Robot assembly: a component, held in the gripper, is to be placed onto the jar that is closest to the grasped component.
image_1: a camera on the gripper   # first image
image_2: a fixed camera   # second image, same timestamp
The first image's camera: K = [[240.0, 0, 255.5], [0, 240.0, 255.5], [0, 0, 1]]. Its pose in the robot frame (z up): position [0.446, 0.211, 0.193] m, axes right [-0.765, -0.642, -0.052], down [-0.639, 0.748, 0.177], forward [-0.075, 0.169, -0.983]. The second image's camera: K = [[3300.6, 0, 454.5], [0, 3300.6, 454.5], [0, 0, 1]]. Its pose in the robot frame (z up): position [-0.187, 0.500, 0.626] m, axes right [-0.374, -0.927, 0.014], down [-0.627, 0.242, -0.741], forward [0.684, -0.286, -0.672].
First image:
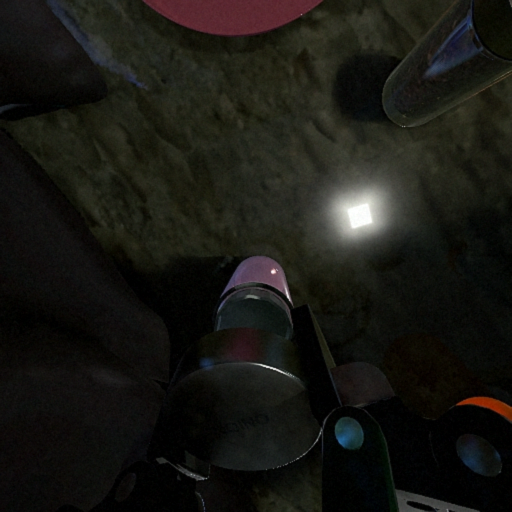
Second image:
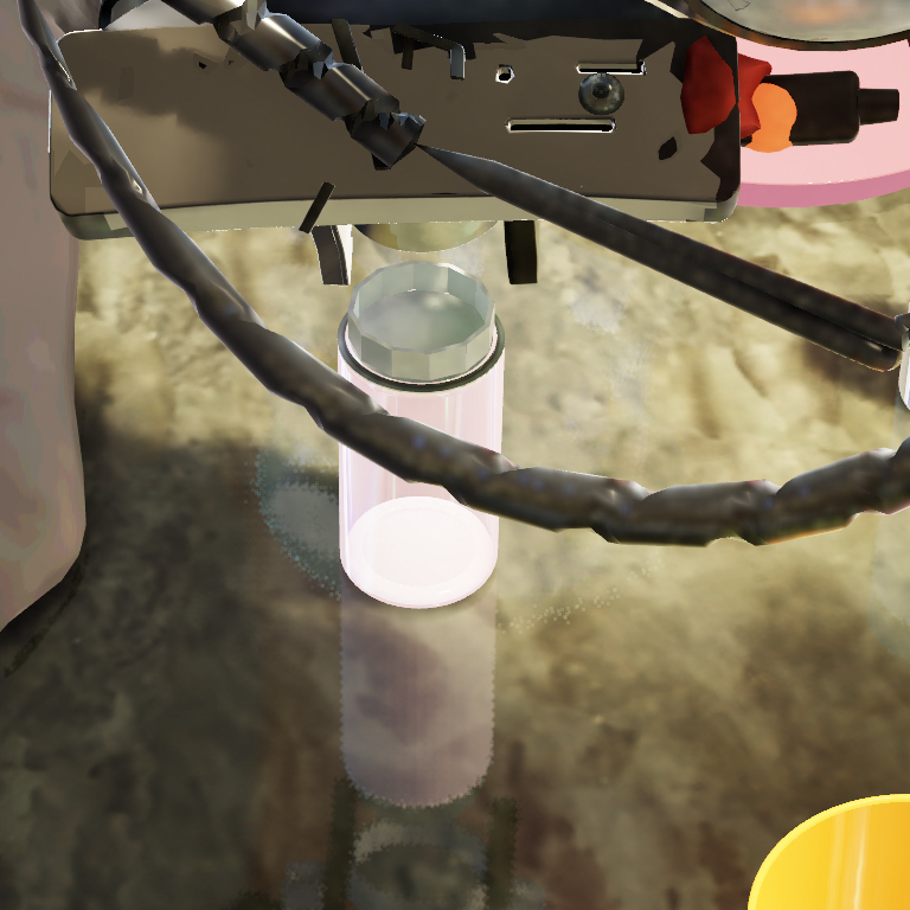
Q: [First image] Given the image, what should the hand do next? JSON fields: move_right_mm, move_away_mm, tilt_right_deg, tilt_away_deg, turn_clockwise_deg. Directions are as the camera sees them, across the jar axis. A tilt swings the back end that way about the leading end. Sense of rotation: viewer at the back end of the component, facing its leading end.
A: {"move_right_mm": 0.1, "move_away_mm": 2.4, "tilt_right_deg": -2, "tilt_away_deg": -11, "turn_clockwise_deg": 0}
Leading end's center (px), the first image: [245, 383]
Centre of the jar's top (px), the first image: [252, 333]
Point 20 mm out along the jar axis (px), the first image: [249, 358]
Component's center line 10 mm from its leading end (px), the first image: [242, 414]
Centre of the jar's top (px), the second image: [421, 306]
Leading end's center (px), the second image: [427, 187]
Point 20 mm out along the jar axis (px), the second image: [421, 244]
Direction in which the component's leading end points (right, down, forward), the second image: [0.07, 0.61, 0.79]
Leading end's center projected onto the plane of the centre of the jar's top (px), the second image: [426, 301]
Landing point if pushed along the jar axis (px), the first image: [253, 328]
